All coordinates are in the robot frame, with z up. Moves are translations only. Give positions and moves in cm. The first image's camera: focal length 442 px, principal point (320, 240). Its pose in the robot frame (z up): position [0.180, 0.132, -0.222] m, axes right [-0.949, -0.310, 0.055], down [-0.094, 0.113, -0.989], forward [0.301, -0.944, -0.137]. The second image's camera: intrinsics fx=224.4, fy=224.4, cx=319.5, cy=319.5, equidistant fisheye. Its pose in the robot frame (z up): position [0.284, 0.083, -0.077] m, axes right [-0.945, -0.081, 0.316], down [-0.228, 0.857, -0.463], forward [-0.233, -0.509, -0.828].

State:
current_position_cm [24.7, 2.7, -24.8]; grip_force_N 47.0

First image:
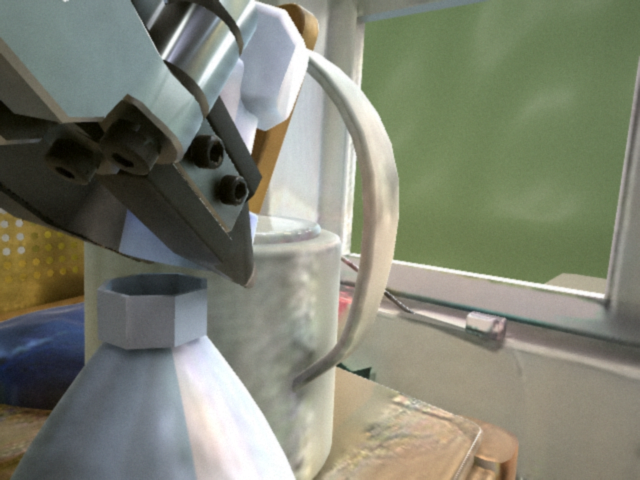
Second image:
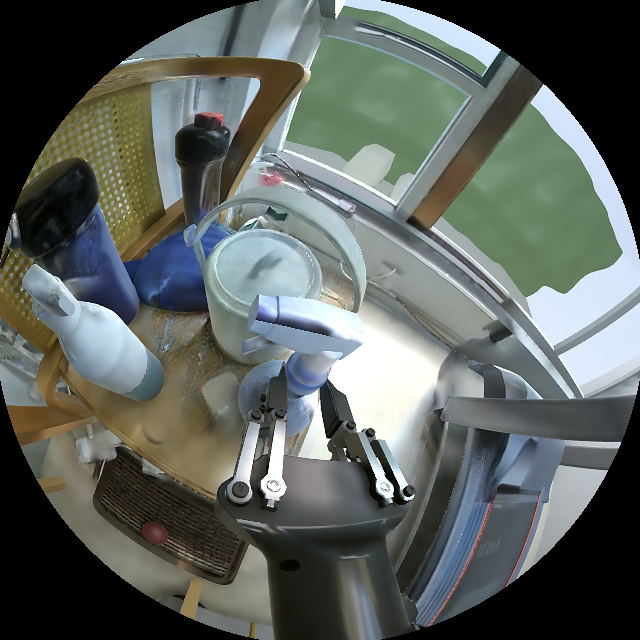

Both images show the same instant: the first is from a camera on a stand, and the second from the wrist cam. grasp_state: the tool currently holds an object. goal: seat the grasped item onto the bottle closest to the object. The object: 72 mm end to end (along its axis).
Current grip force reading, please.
47.0 N
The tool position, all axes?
[24.7, 2.7, -24.8]
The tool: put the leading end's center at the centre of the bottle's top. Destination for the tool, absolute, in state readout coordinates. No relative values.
[25.2, 3.3, -25.3]
